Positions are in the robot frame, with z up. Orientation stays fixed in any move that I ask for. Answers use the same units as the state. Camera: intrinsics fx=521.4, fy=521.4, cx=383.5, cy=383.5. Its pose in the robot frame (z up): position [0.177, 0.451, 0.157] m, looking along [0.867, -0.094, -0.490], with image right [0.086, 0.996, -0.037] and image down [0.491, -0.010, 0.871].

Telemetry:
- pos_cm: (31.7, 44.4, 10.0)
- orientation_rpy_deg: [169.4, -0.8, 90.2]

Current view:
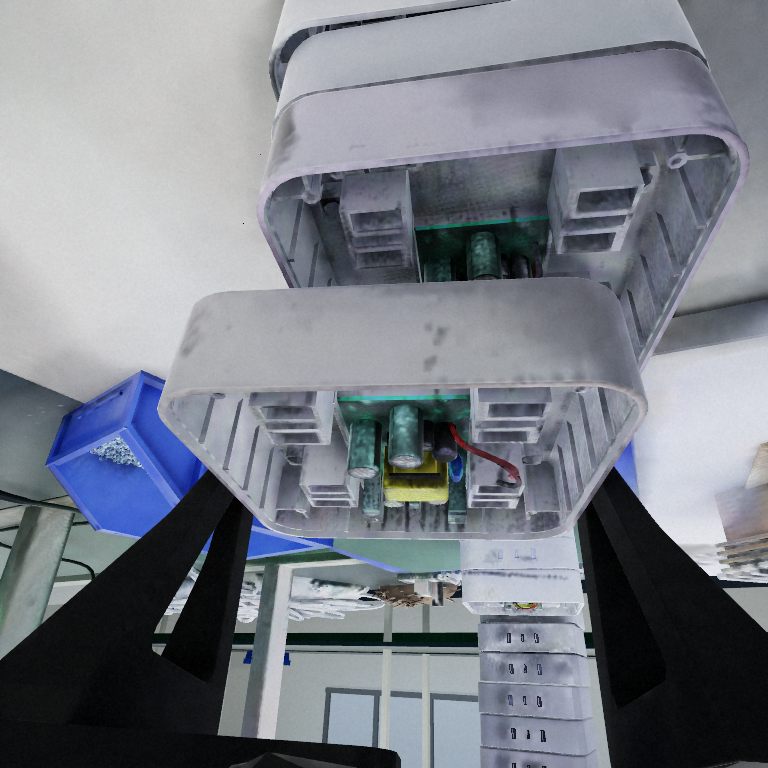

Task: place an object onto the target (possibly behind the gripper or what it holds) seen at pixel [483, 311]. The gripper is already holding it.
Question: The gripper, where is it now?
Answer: (31.7, 44.4, 10.0)
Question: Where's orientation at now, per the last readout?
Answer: [169.4, -0.8, 90.2]
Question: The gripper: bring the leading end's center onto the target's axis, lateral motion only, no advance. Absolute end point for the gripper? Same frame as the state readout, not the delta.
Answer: (29.8, 46.4, 10.0)
